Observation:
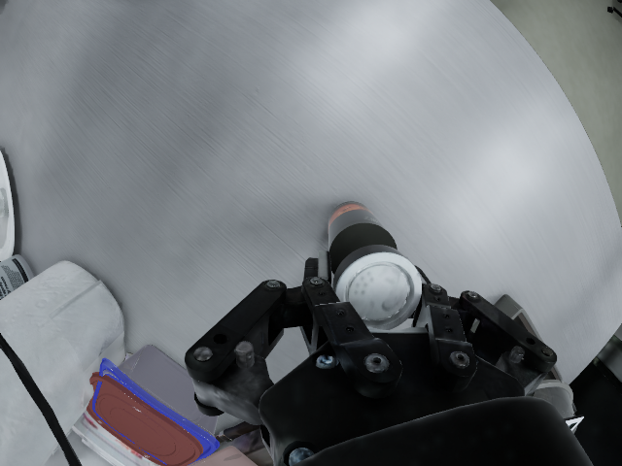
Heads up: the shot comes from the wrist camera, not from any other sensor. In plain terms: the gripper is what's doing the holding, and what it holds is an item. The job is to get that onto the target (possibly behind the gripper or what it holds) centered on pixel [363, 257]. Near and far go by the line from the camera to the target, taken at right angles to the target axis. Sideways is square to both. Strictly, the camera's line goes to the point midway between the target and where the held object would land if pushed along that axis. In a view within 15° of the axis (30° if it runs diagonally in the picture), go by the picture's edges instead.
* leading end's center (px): (374, 284)
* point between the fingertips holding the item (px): (360, 266)
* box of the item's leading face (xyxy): [332, 244, 413, 319]
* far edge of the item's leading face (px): (384, 316)
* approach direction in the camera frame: [0.06, -0.26, 0.96]
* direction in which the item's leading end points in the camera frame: [0.01, -0.24, 0.97]
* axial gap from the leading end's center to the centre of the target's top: 27.2 mm
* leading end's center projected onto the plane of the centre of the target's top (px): (367, 263)
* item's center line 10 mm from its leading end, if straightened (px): (377, 293)
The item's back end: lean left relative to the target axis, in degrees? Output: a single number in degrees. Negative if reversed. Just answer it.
-3
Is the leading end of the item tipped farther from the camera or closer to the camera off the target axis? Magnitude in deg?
0°
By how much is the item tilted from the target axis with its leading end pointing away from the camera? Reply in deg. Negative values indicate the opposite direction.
0
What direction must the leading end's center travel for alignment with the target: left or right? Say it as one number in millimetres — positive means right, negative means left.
-0.7
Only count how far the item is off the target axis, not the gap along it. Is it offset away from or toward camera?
Away
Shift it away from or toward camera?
Toward
